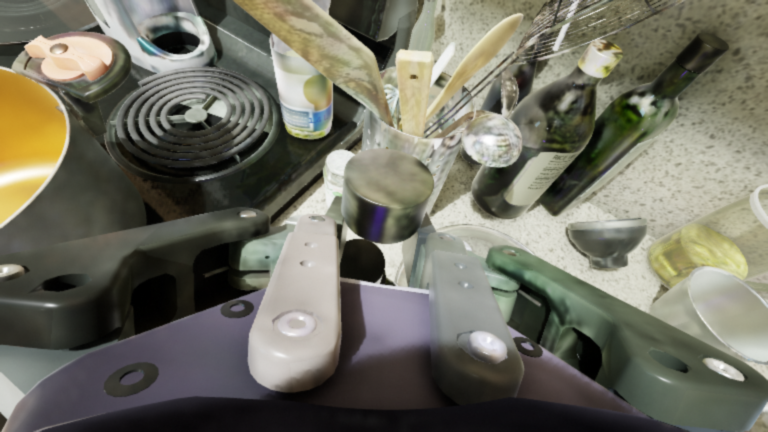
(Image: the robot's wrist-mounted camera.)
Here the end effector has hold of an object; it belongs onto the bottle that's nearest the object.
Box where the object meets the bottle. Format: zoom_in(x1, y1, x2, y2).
zoom_in(240, 130, 450, 340)
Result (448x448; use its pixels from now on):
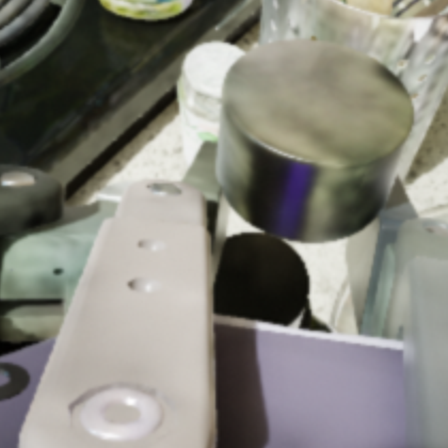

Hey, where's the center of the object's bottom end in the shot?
[302, 179]

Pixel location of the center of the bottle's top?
[253, 281]

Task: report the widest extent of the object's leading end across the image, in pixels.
171 px

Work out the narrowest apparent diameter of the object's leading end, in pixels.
122 px

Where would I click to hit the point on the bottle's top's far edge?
[264, 231]

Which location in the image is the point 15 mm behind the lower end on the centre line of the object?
[315, 114]

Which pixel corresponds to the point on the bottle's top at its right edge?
[310, 291]

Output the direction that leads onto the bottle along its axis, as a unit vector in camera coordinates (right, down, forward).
[-0.13, 0.52, 0.84]

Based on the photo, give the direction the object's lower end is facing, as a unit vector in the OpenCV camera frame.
[-0.15, 0.68, 0.72]

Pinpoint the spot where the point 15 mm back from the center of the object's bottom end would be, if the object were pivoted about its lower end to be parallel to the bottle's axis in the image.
[314, 128]

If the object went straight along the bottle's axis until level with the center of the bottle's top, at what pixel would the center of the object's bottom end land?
[281, 267]

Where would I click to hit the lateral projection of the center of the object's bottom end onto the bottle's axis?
[267, 194]

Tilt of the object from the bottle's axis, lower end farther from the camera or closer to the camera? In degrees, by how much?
Closer, 12°

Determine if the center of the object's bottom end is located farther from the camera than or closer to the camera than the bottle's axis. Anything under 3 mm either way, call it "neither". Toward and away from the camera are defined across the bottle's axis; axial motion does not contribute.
Farther

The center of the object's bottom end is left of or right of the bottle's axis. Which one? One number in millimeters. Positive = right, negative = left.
5.4

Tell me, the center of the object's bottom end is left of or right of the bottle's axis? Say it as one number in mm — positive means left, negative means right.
-5.4
